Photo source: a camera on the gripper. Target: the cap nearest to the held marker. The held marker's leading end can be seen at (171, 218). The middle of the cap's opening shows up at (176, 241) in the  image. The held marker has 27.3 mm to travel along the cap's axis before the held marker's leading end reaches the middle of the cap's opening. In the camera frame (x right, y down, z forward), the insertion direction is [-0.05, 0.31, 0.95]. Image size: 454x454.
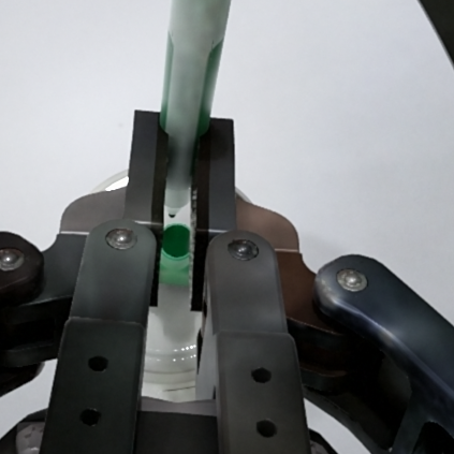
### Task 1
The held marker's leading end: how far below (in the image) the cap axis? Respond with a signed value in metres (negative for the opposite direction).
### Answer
0.0001

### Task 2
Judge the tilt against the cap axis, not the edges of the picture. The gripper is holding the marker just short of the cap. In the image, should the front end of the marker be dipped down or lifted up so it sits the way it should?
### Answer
up

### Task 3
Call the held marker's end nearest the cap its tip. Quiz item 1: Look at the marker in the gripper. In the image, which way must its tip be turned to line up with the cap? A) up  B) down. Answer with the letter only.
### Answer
A

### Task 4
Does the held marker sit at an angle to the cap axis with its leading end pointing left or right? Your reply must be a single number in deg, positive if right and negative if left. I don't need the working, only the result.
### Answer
-1

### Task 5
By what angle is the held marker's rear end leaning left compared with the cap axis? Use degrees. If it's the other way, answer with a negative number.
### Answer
-1

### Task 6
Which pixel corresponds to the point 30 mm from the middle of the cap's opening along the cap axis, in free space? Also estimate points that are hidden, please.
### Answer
(181, 215)

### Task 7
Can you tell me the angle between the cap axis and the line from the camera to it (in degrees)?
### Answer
12

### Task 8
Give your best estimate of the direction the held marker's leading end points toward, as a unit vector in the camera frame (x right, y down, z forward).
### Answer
[-0.08, 0.50, 0.86]

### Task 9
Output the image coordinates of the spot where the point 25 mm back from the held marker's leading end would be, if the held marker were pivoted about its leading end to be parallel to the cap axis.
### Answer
(175, 192)

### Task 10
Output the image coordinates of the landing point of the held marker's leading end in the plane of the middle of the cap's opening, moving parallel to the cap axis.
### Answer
(168, 241)

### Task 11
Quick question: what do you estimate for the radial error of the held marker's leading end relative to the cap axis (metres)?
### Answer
0.0024
